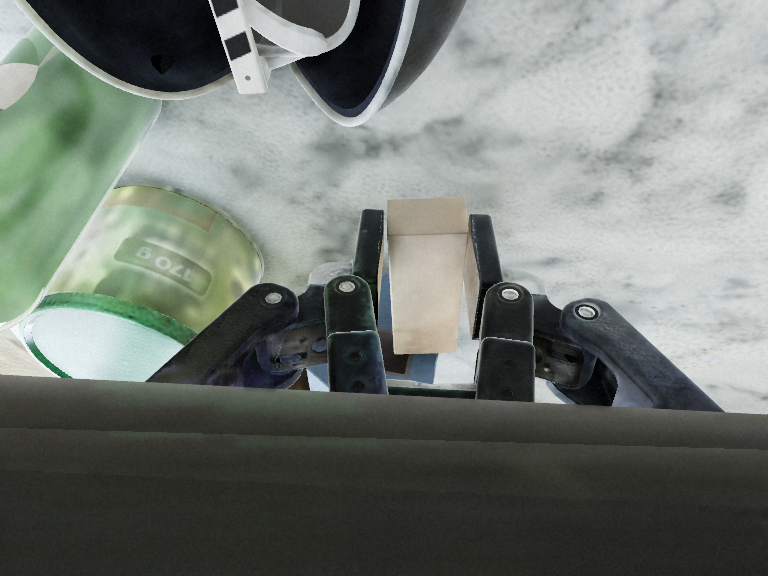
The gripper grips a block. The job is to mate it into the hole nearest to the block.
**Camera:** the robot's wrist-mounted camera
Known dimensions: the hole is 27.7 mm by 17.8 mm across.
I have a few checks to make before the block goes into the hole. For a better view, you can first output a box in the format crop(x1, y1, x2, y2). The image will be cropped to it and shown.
crop(270, 120, 570, 420)
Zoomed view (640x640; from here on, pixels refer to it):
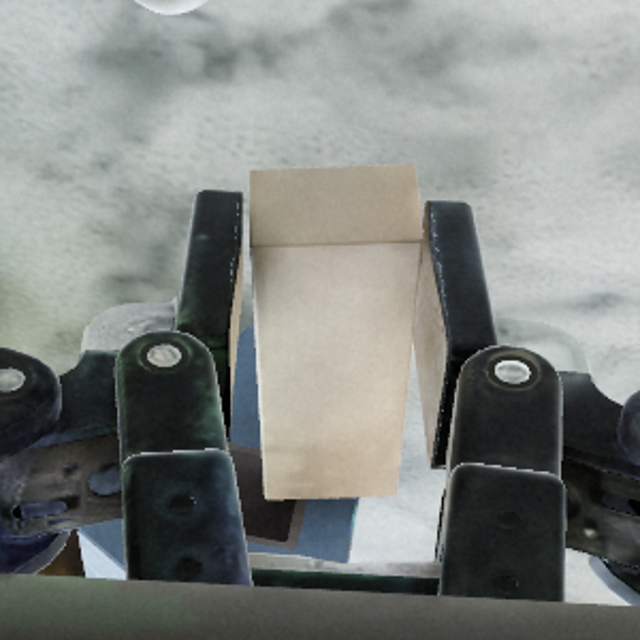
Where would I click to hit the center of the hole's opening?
(225, 488)
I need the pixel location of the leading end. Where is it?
(328, 465)
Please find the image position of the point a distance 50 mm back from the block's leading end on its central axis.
(332, 308)
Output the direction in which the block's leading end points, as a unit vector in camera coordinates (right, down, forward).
[0.04, 0.56, 0.83]
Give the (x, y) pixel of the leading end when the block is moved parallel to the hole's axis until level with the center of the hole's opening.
(325, 492)
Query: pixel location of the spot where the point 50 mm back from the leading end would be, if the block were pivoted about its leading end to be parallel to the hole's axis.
(349, 304)
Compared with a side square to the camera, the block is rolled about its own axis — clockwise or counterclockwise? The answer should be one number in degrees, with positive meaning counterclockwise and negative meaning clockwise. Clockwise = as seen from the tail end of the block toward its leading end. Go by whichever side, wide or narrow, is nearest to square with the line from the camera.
+4
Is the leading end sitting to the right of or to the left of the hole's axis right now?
Right
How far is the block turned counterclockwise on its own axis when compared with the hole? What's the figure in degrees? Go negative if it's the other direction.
+13
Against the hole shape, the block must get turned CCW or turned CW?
CW
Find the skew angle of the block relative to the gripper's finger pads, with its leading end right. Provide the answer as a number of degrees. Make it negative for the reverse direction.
+3
